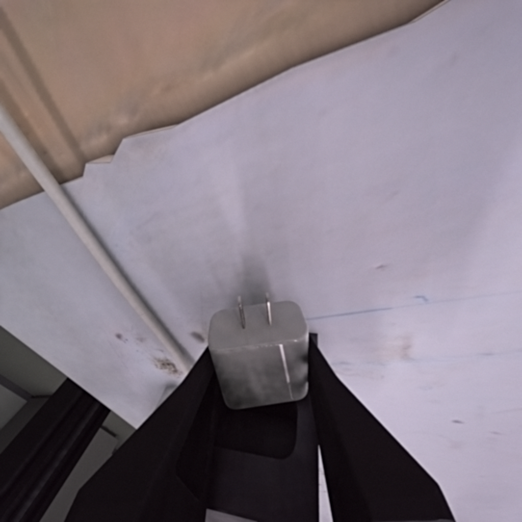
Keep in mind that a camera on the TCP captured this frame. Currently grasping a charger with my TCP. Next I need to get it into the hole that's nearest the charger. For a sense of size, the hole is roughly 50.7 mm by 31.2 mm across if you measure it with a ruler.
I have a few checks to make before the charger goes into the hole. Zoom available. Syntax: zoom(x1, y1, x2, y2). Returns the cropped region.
zoom(120, 212, 430, 522)
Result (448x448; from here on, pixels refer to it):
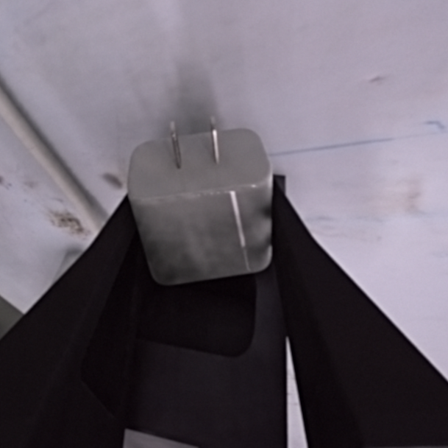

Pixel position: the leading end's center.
(209, 247)

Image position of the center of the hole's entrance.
(187, 296)

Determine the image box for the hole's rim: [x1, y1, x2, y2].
[115, 249, 256, 356]

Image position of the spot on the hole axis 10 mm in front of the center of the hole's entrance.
(184, 283)

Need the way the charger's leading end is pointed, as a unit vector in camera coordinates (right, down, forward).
[0.09, 0.86, 0.50]

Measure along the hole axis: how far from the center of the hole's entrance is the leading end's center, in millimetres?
3 mm

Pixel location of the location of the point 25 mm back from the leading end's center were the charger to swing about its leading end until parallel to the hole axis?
(205, 210)

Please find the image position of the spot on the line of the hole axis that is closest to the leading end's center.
(186, 292)

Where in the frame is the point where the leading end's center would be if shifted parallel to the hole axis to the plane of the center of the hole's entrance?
(210, 250)

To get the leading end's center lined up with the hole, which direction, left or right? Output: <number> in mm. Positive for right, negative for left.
-12

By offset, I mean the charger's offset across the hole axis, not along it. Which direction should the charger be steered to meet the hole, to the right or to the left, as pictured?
It should be steered to the left.

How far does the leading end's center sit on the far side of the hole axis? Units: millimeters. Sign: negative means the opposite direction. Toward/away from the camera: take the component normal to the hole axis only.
15

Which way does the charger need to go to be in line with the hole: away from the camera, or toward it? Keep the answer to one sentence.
It needs to go toward the camera.

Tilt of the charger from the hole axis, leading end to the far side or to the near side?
near side

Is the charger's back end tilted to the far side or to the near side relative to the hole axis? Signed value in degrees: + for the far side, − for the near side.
4

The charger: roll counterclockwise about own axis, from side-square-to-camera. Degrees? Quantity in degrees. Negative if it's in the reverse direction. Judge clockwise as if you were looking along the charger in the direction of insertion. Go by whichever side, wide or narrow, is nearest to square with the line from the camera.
-1

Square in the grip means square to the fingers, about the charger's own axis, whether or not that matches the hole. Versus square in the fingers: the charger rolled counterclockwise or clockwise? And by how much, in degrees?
6° counterclockwise

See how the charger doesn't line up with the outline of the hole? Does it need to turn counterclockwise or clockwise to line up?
clockwise

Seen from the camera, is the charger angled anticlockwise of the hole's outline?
Yes
